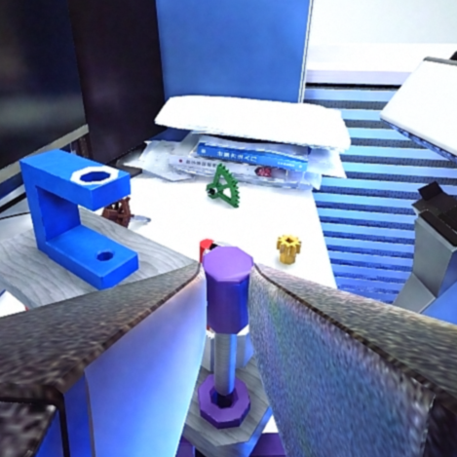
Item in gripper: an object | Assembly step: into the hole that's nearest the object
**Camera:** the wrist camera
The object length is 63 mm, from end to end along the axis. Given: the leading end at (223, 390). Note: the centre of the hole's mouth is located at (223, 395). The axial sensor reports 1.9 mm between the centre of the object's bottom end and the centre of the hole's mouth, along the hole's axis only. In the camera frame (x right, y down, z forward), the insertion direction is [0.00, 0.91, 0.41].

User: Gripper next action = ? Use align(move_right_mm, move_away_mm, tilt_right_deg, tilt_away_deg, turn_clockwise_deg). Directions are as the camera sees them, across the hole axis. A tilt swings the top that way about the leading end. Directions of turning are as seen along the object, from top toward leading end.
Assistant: align(0.1, -0.6, 0, 8, 0)
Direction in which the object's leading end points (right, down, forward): [0.03, 0.85, 0.53]
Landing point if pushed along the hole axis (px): (223, 393)
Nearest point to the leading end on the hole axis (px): (223, 391)
